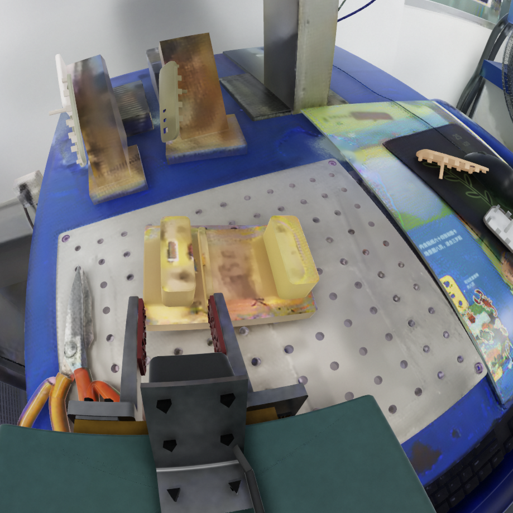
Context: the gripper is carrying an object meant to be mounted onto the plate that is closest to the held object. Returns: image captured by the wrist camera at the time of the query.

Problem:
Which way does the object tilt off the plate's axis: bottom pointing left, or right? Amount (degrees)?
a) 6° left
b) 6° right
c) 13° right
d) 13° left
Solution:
d
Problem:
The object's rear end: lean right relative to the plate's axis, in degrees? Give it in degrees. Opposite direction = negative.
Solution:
13
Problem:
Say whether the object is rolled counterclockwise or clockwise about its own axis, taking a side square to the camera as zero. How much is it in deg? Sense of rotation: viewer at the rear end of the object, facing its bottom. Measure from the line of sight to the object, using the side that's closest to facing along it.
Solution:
23° counterclockwise
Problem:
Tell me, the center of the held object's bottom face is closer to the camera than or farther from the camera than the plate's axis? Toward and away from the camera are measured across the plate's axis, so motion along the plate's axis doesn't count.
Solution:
Farther
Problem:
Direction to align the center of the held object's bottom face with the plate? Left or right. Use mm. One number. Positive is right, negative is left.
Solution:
17.5
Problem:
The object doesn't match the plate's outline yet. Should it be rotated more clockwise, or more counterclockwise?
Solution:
It should be rotated more counterclockwise.
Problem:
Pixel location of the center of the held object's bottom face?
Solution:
(225, 277)
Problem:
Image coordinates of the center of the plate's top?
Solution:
(252, 311)
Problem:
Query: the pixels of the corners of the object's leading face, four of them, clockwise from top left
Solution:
(145, 235), (285, 233), (311, 318), (145, 331)
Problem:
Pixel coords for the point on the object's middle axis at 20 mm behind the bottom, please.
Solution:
(230, 261)
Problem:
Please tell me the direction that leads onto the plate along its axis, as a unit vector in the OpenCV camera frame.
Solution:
[0.06, 0.64, 0.77]
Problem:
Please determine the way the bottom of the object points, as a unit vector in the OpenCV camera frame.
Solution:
[-0.16, 0.64, 0.75]
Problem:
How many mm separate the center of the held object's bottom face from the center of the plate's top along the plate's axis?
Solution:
20.6 mm
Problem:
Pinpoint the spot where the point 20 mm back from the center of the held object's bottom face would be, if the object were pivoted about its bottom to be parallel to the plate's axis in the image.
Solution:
(223, 261)
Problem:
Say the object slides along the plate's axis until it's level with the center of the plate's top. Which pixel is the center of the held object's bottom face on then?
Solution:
(227, 290)
